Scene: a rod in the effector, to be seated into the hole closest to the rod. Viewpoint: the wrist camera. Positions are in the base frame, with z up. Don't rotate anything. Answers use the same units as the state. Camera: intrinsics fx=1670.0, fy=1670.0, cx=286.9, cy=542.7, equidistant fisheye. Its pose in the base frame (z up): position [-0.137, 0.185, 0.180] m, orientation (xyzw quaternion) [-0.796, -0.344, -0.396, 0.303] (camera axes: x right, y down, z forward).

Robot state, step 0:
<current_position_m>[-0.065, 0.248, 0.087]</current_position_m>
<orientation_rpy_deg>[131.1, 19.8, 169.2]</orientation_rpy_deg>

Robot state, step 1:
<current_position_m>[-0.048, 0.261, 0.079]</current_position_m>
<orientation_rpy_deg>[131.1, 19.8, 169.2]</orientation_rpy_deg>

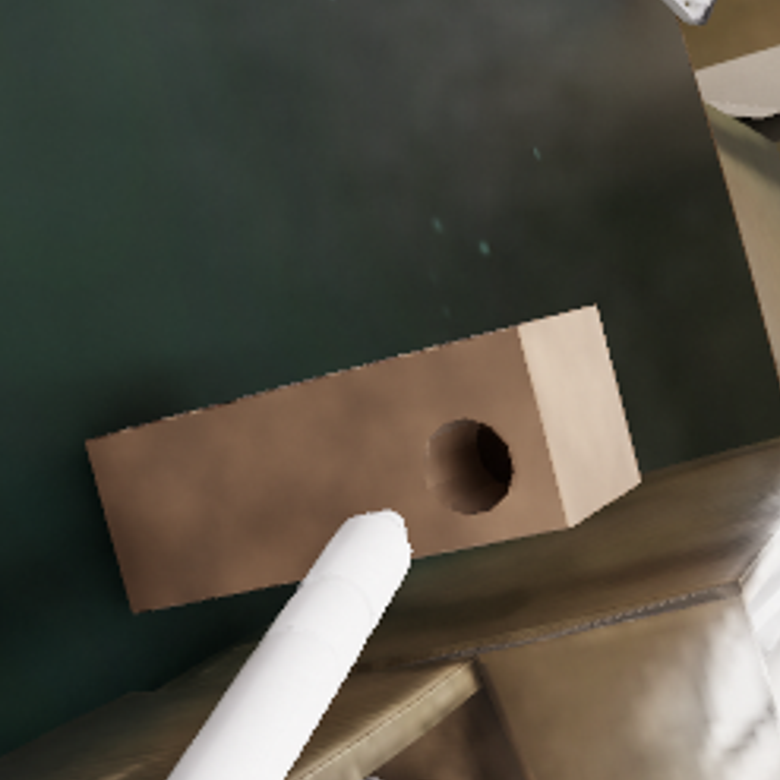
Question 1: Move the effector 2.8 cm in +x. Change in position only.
[0.028, 0.000, 0.000]
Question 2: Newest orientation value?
[131.1, 19.8, 169.2]
